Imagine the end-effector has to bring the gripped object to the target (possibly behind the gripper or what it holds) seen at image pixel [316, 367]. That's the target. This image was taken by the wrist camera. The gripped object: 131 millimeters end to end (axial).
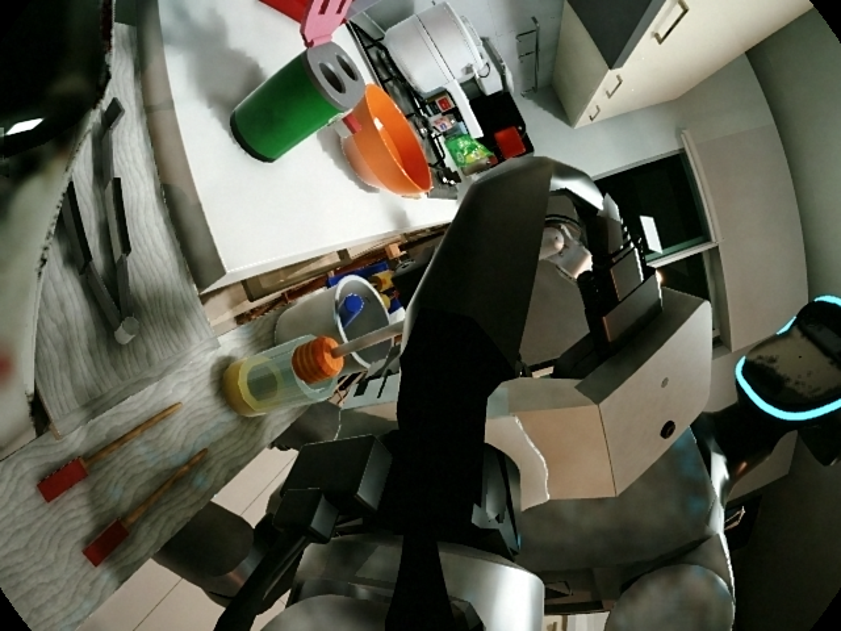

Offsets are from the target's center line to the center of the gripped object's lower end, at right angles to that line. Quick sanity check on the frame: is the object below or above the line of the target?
Above

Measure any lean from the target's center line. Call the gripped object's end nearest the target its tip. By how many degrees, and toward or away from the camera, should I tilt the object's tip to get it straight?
7 degrees, away from the camera.

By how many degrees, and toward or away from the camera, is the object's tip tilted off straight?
7 degrees, toward the camera.

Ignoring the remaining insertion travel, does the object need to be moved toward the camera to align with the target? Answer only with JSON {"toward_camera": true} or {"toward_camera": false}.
{"toward_camera": false}

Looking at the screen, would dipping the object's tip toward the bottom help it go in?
No

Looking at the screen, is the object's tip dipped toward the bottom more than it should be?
Yes

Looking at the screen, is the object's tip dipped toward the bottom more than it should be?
Yes
